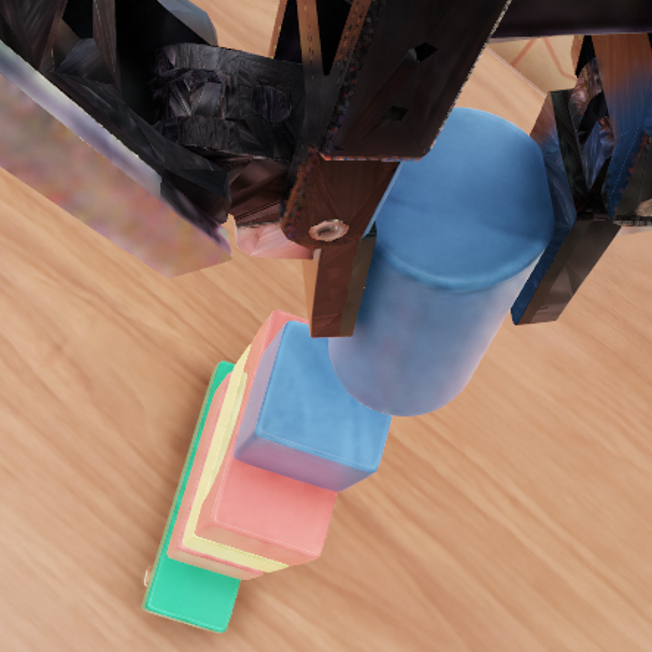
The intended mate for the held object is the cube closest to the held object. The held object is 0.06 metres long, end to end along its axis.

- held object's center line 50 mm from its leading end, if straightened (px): (514, 253)
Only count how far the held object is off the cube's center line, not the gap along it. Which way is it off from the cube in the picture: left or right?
Right
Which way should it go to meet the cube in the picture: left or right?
Left
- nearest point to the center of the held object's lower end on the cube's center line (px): (371, 361)
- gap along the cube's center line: 27.2 mm
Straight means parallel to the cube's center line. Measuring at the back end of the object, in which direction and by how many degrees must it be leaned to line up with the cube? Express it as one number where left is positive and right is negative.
-12°
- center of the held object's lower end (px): (402, 347)
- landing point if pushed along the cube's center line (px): (360, 381)
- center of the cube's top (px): (333, 394)
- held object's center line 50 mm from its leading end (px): (445, 229)
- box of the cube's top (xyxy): [254, 315, 408, 475]
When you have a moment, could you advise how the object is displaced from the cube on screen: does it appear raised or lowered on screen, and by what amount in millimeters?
Raised, 3.3 mm
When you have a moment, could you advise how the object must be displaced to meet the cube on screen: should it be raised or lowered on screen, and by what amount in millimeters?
Lowered, 3.3 mm
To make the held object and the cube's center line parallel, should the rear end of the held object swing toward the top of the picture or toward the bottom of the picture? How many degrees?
down, 4°
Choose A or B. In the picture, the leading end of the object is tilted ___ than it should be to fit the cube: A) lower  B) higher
A
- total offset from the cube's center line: 7.4 mm
